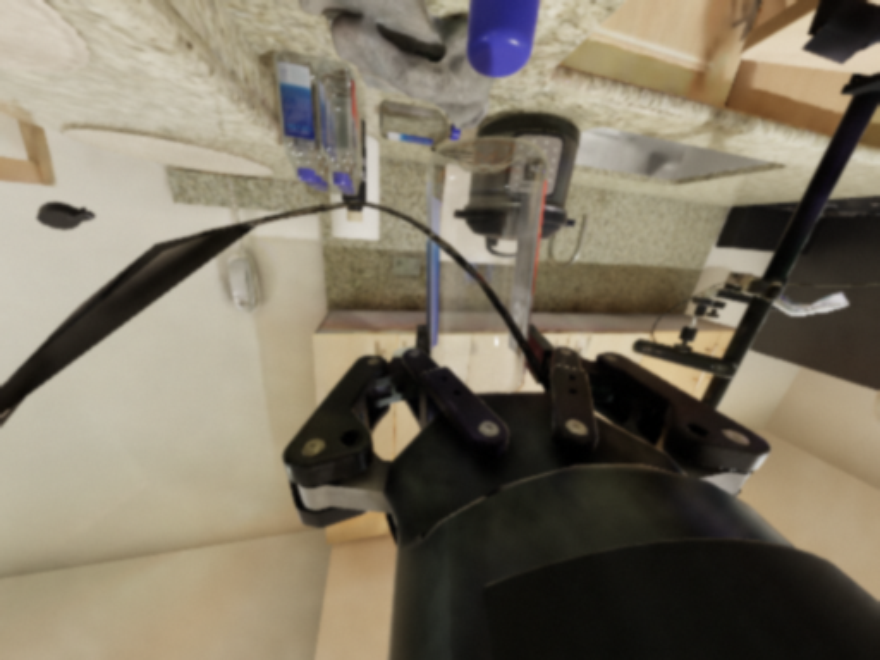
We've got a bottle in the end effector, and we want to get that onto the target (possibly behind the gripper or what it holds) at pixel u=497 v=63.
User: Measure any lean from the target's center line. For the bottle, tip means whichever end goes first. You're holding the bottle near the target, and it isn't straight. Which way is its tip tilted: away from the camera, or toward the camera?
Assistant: away
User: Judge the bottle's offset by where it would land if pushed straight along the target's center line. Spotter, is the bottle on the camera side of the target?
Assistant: No
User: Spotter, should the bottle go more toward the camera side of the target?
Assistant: Yes
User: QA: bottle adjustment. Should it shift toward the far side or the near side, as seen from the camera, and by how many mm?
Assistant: Near side, 4 mm
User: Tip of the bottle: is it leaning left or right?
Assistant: Left.
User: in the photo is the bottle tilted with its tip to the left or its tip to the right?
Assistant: left
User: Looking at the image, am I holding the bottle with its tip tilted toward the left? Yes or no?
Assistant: Yes
